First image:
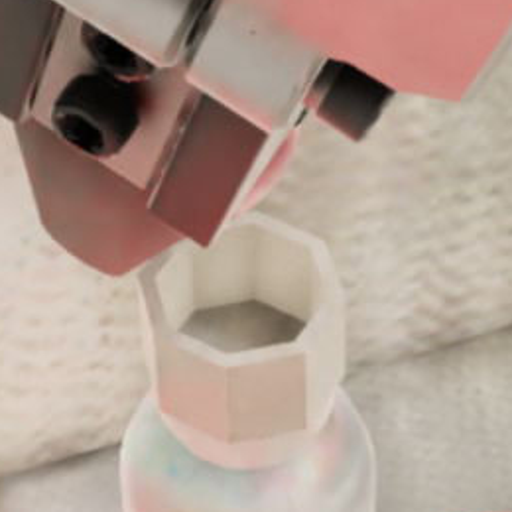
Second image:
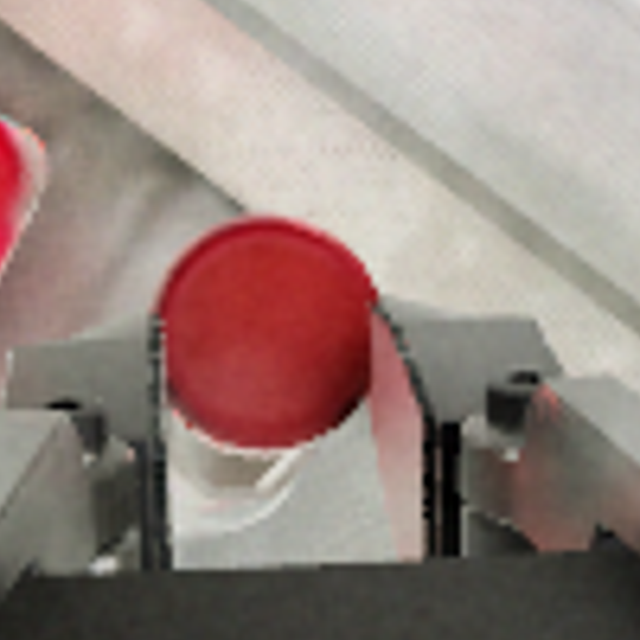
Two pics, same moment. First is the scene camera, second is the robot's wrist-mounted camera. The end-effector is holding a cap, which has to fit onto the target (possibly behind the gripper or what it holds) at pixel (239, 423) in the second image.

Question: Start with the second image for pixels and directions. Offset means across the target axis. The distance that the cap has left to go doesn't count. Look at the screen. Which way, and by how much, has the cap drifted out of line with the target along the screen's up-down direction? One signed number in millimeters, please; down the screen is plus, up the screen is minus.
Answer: -7 mm
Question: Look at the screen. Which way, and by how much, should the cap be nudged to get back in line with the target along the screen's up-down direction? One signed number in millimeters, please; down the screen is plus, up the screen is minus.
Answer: +7 mm
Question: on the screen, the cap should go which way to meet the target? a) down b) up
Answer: a
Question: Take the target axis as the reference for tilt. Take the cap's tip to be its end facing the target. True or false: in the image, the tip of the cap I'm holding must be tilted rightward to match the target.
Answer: False
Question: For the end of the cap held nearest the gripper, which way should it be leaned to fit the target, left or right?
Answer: right
